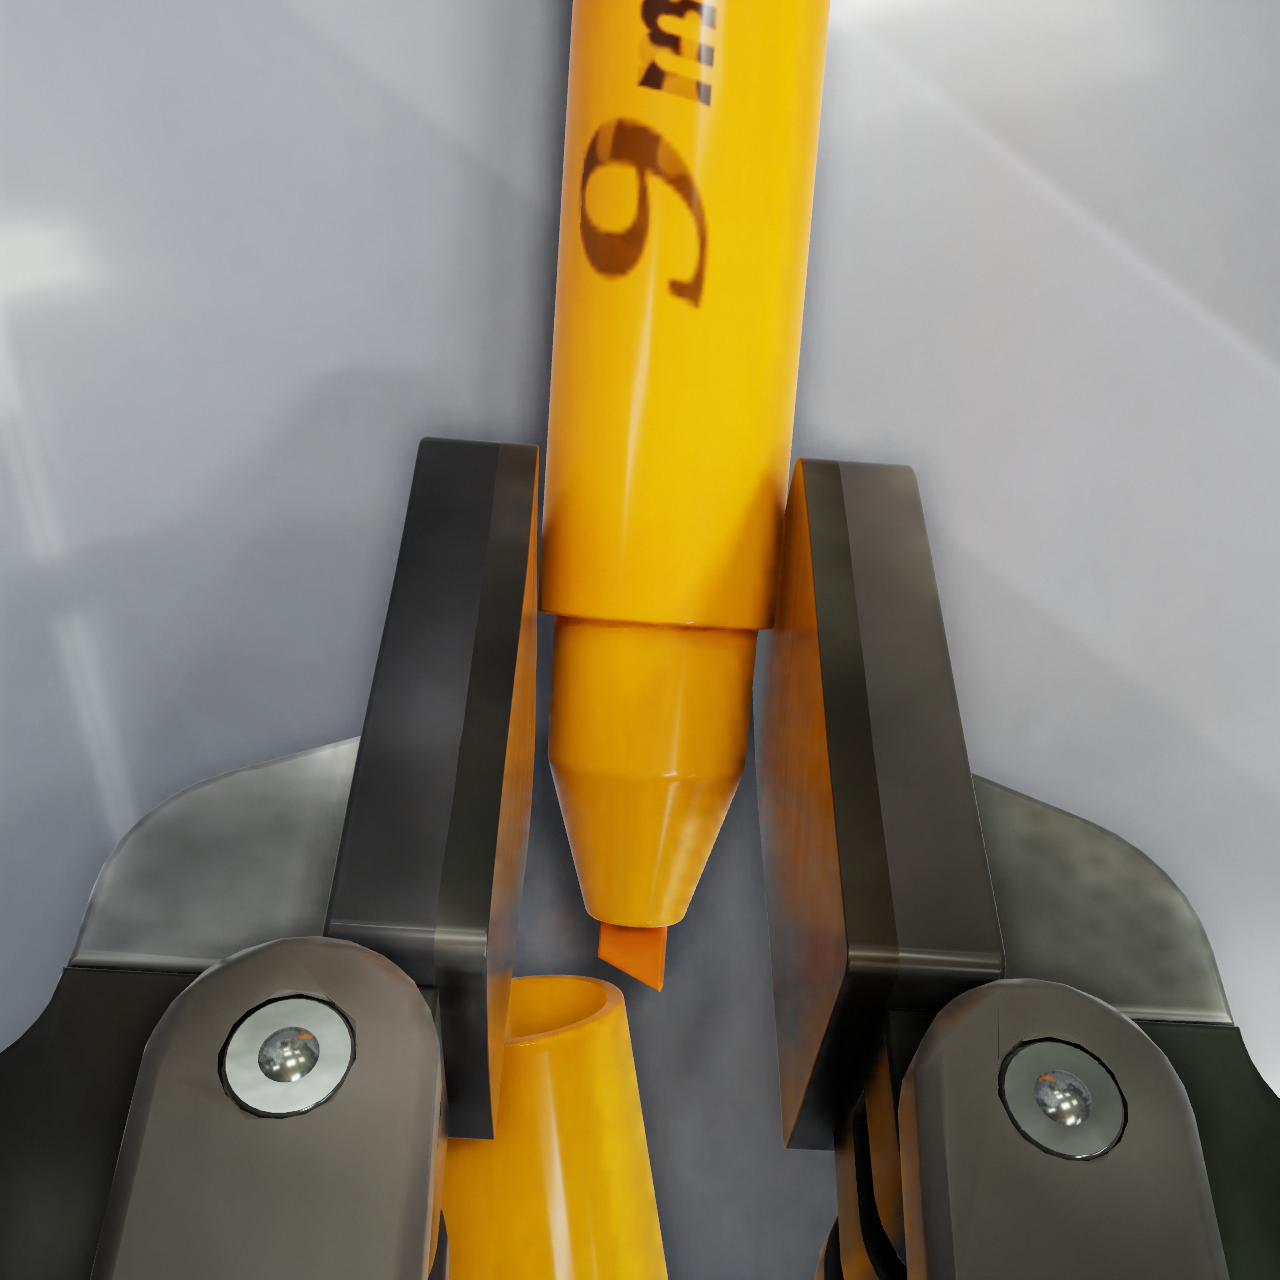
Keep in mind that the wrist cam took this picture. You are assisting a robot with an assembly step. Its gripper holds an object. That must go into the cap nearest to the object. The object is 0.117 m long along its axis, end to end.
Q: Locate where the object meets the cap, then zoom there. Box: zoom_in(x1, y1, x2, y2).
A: zoom_in(260, 530, 930, 1200)
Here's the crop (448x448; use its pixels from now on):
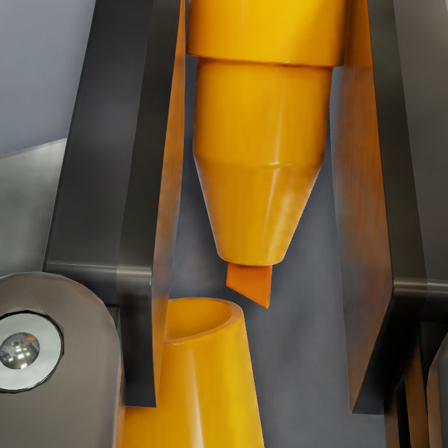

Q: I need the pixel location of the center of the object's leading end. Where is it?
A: x=252, y=304

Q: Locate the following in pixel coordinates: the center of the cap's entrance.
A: x=170, y=319

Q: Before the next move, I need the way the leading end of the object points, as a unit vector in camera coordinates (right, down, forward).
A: [-0.07, 1.00, 0.05]

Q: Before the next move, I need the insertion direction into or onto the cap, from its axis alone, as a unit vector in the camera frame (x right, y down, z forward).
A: [0.10, 0.99, 0.05]

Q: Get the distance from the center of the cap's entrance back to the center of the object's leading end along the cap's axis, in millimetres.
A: 1

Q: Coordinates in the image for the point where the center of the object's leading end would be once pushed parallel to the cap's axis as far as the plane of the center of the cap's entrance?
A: x=253, y=318

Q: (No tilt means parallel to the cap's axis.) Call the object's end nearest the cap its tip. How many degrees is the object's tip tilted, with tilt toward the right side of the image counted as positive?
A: -10°

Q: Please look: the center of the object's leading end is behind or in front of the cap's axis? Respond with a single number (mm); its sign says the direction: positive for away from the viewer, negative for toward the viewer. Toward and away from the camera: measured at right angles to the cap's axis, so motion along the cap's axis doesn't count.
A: -3

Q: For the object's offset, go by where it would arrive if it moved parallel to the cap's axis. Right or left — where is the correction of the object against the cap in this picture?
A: Left

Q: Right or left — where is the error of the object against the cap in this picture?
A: Right
